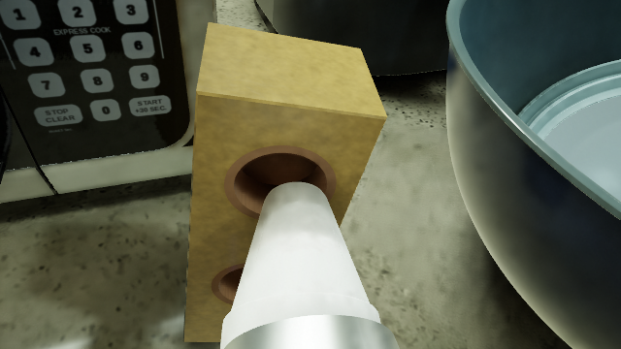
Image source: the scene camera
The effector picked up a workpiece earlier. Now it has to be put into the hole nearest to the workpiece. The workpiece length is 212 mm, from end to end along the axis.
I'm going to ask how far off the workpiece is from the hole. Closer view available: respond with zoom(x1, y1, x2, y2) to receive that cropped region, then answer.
zoom(160, 69, 440, 349)
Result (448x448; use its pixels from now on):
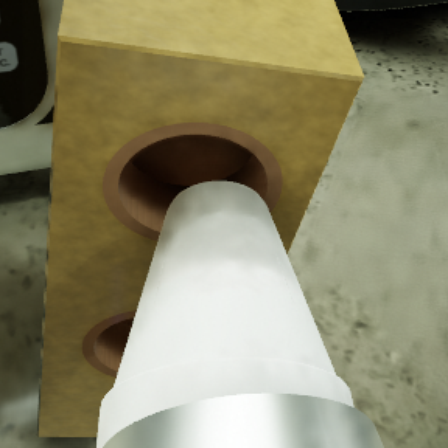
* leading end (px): (216, 204)
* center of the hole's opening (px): (194, 189)
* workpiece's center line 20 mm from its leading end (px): (222, 298)
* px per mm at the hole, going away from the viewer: 3.8
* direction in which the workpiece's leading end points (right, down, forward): [-0.07, -0.73, 0.68]
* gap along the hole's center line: 3.6 mm
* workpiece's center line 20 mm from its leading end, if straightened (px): (226, 294)
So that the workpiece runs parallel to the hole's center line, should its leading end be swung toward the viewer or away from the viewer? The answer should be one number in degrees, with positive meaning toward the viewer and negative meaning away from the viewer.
-3
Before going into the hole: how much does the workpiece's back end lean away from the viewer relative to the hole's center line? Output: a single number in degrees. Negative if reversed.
3
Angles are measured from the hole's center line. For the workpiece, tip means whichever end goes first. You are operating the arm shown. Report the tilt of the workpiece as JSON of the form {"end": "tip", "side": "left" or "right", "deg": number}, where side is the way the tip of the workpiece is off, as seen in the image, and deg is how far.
{"end": "tip", "side": "right", "deg": 2}
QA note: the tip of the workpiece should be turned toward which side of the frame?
Left
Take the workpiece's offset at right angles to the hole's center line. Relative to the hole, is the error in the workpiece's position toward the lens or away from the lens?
Away from the lens
